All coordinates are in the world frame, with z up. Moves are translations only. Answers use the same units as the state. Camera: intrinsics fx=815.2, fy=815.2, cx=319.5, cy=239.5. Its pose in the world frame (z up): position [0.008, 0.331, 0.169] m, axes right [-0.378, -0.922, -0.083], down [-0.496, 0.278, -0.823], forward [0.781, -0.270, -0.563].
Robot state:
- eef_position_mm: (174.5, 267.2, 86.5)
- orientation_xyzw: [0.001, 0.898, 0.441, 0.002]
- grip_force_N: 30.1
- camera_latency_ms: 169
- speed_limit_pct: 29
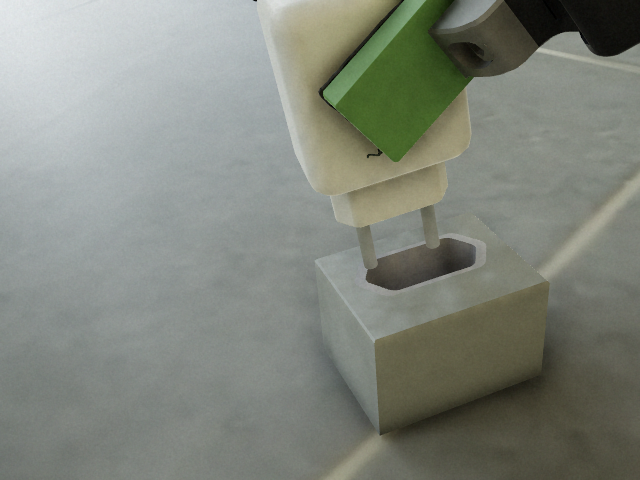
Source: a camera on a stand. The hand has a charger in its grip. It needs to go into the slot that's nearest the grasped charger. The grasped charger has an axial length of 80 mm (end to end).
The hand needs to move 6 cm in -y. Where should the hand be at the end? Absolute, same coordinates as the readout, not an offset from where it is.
(174.5, 207.2, 86.5)
